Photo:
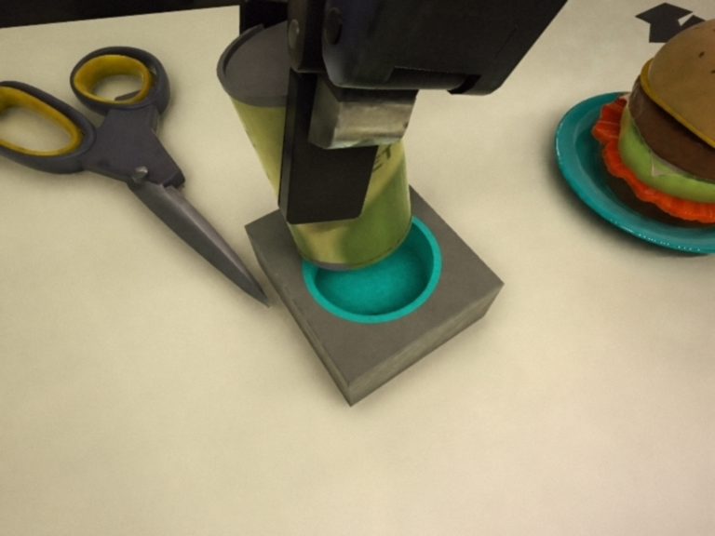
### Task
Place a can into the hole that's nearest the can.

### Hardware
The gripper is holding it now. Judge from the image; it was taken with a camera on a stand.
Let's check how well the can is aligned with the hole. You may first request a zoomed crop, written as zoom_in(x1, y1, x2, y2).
zoom_in(220, 100, 480, 360)
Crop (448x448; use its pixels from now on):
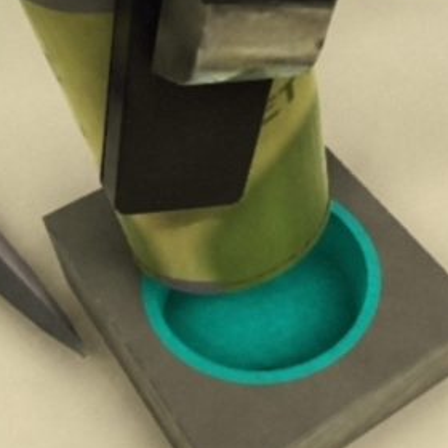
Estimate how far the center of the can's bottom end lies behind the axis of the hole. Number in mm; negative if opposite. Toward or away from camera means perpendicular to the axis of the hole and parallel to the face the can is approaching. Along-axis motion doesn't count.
12.0
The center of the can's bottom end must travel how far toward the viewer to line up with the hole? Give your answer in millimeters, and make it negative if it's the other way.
12.0
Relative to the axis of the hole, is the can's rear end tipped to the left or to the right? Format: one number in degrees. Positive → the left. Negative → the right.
10.5
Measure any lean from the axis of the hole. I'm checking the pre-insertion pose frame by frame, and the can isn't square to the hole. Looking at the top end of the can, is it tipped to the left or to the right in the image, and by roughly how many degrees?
To the left, about 10.5°
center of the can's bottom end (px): x=227, y=210
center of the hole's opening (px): x=261, y=273
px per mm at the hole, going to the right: 4.9
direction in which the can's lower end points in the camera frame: [0.18, 0.59, 0.79]
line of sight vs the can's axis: 44.0°
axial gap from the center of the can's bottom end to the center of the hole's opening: 5.4 mm
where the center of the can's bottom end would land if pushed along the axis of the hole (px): x=227, y=225
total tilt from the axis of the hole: 12.0°
